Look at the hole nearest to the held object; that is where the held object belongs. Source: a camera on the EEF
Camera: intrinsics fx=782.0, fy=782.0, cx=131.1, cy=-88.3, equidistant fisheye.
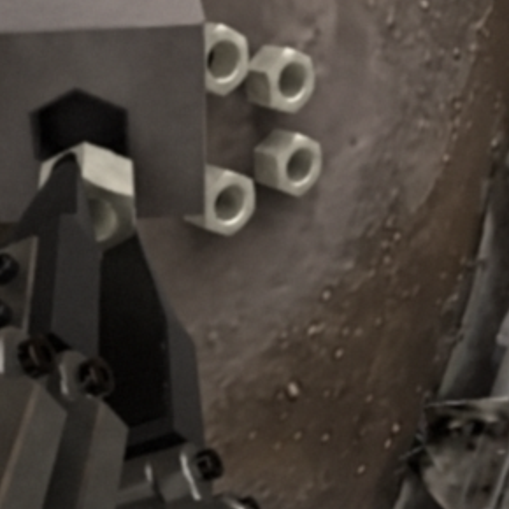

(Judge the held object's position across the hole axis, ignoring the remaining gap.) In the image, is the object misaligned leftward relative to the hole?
No
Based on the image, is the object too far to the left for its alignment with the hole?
No
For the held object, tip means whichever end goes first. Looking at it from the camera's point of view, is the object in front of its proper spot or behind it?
behind
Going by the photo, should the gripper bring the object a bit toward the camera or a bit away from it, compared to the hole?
A bit toward the camera, 8.0 mm.
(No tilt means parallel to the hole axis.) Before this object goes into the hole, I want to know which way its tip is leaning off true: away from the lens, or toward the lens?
Toward the lens
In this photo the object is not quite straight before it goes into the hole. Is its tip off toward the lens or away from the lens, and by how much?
Toward the lens, 3°
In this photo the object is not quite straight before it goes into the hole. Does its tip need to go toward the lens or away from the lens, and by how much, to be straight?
Away from the lens, 3°
